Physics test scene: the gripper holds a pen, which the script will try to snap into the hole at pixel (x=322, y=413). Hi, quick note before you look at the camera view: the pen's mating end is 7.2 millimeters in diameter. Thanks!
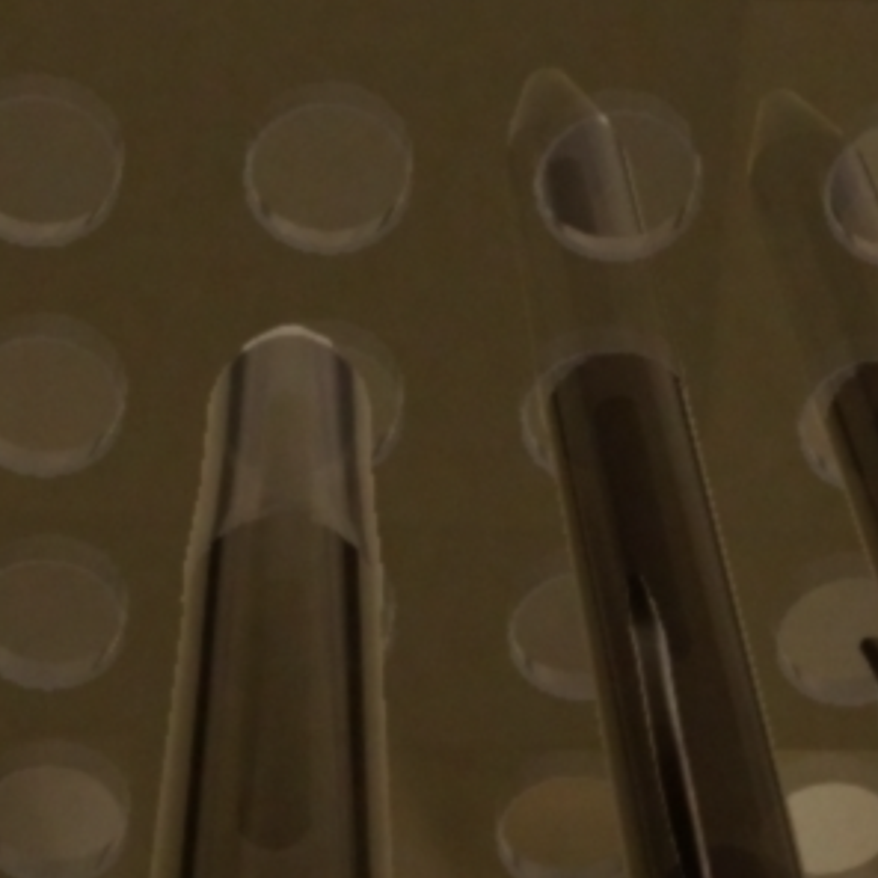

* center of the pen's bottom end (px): (292, 347)
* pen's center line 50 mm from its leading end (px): (282, 578)
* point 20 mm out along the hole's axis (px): (318, 568)
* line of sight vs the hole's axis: 32 degrees
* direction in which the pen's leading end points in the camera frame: [-0.03, -0.25, 0.97]
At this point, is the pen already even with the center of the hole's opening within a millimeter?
no
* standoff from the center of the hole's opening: 6.2 mm
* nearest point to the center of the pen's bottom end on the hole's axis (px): (321, 458)
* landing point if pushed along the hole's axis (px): (294, 303)
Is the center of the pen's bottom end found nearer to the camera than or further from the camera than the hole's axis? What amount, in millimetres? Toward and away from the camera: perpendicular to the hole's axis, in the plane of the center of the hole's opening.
nearer, 9.1 mm
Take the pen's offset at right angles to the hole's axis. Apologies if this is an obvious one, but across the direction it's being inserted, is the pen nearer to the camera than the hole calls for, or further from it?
nearer
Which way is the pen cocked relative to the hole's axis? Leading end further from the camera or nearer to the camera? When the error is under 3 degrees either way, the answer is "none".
further
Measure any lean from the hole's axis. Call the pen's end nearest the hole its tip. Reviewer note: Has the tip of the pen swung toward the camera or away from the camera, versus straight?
The tip has swung 16° away from the camera.
